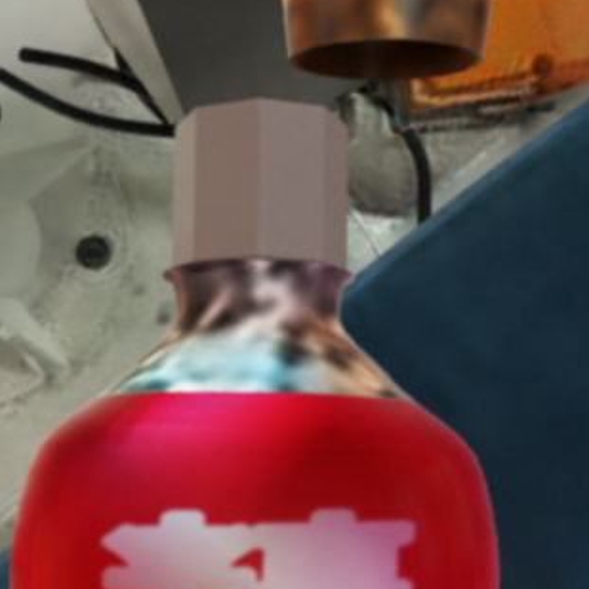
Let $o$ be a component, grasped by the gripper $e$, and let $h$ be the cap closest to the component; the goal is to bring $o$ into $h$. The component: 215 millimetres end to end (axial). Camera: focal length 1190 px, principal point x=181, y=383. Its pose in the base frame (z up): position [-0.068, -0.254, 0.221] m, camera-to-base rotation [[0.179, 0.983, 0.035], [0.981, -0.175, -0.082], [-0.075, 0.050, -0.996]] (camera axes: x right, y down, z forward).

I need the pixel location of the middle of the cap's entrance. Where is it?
x=384, y=61
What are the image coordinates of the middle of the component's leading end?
x=260, y=126
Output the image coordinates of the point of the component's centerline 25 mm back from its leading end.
x=257, y=297
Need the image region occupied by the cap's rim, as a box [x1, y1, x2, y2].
[295, 39, 477, 79]
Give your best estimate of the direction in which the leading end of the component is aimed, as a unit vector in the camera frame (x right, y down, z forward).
[0.02, -0.99, 0.10]
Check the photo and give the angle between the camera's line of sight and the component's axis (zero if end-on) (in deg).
72.2
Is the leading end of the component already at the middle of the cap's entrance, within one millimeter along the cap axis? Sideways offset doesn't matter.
No
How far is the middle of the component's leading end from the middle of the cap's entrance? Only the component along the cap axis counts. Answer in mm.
10.0 mm
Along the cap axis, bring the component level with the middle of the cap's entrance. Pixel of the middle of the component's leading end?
x=263, y=56
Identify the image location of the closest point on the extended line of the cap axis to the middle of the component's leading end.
x=382, y=130
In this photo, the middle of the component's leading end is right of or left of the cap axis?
Left
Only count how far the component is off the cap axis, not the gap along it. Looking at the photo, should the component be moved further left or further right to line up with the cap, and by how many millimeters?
Further right, 17.5 mm
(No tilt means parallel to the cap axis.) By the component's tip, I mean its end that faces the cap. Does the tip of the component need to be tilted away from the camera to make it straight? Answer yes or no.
no
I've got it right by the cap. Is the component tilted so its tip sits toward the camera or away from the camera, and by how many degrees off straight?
Tip away from the camera, 8.4°
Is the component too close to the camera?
Yes.
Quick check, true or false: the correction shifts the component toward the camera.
False
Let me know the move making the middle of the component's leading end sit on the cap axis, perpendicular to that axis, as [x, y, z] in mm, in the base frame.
[3.7, 17.2, -1.8]
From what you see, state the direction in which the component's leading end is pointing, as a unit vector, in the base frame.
[-0.97, 0.19, -0.15]
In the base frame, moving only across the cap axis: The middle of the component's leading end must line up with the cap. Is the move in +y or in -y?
+y
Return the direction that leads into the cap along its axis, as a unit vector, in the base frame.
[-0.98, 0.21, 0.00]
